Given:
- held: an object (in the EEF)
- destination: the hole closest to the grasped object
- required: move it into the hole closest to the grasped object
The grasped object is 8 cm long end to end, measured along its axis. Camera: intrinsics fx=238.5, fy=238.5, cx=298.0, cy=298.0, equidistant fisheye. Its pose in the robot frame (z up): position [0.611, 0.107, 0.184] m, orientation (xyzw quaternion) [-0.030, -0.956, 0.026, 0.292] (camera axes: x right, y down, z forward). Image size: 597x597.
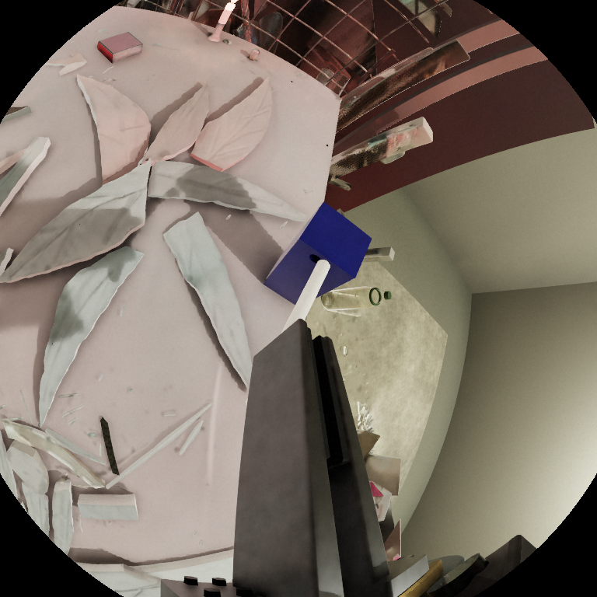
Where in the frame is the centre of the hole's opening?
(315, 259)
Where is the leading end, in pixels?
(325, 261)
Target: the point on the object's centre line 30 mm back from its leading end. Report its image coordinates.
(300, 312)
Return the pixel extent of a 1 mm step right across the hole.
1.8
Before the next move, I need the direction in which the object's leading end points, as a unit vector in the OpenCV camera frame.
[0.43, -0.84, 0.32]
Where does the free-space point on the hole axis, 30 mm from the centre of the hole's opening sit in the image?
(290, 303)
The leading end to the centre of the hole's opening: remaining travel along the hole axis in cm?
0.43 cm
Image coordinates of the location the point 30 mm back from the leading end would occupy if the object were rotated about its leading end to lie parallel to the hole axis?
(299, 310)
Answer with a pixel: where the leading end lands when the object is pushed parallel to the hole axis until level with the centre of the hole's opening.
(328, 255)
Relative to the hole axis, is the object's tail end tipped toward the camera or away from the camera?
away
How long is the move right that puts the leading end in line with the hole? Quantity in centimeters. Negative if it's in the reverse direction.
-0.54
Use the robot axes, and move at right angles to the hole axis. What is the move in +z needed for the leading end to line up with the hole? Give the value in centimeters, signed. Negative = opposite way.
-1.06
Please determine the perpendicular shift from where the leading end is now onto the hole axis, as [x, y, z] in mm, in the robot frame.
[0.5, -0.4, -10.6]
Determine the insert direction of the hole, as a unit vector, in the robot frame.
[-0.61, -0.79, 0.00]
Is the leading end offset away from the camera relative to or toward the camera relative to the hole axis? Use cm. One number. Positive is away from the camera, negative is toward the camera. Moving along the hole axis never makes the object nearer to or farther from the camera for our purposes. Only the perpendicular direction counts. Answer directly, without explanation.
-0.91
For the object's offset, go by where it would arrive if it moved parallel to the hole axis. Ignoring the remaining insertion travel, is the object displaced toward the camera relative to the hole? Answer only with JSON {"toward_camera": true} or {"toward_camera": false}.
{"toward_camera": true}
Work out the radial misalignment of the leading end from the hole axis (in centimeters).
1.06 cm
